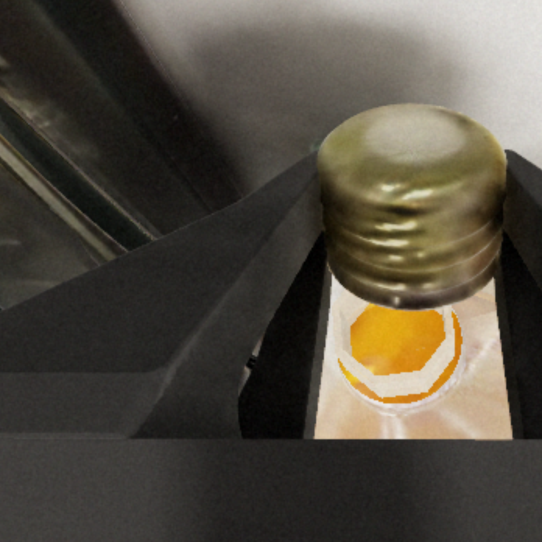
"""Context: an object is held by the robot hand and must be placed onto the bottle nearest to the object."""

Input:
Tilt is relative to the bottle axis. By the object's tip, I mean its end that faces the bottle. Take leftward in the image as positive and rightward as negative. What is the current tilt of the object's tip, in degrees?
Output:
7.8°
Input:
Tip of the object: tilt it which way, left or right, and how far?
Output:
7.8° to the right
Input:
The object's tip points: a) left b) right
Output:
a
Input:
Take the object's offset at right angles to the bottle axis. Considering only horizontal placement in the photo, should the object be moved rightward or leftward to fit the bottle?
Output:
It should be moved leftward.
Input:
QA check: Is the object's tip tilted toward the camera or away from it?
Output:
The tip is tilted 24.5° toward the camera.
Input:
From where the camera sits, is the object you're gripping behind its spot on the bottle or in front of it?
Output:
Behind
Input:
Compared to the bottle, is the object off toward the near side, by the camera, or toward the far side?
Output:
Toward the far side, 6.3 mm.
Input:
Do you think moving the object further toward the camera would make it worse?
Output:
No
